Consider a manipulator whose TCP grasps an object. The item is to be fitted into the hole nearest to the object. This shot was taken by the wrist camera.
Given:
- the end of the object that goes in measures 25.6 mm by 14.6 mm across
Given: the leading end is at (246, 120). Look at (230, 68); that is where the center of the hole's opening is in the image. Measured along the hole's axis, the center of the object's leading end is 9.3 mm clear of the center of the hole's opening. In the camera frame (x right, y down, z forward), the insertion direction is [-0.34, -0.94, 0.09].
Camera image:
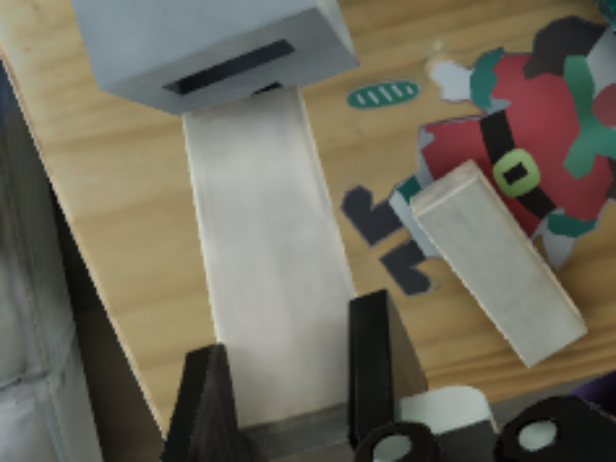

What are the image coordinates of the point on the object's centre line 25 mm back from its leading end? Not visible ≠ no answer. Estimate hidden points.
(265, 207)
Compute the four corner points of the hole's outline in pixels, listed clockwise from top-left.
(160, 87), (284, 38), (297, 50), (182, 95)
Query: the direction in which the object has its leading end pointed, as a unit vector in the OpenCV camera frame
[-0.20, -0.72, 0.67]
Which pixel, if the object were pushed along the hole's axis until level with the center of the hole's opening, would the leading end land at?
(232, 80)
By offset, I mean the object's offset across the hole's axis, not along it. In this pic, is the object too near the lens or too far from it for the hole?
Too far
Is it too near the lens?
No
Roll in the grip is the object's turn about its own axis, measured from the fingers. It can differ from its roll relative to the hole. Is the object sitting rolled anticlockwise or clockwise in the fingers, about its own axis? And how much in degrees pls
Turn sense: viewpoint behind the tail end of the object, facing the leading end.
Clockwise, 11°
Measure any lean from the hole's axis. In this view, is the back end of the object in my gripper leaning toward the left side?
Yes
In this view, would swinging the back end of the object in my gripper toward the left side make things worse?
Yes
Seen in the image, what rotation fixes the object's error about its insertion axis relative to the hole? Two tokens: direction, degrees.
anticlockwise 10
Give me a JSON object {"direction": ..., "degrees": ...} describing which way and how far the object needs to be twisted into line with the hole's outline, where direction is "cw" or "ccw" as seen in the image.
{"direction": "ccw", "degrees": 10}
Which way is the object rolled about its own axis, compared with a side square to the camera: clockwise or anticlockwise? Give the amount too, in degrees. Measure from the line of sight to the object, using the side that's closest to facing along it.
Anticlockwise, 4°
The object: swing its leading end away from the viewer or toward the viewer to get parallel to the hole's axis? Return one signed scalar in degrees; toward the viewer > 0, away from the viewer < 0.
37
